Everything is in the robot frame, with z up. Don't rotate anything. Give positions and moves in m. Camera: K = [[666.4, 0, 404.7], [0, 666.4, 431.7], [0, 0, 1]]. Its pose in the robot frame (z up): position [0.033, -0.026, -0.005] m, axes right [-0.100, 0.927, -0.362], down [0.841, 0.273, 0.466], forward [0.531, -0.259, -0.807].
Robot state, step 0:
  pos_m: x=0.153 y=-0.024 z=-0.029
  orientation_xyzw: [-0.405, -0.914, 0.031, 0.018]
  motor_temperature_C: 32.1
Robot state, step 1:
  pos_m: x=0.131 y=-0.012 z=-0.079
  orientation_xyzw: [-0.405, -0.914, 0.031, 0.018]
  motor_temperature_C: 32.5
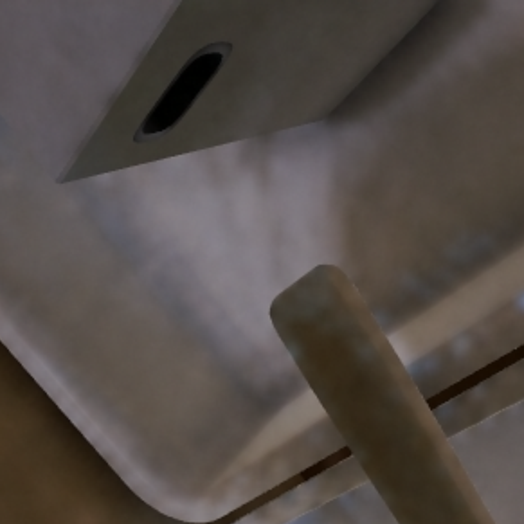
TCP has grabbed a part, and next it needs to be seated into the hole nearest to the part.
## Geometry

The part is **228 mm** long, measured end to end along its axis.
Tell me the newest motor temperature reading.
32.5 C
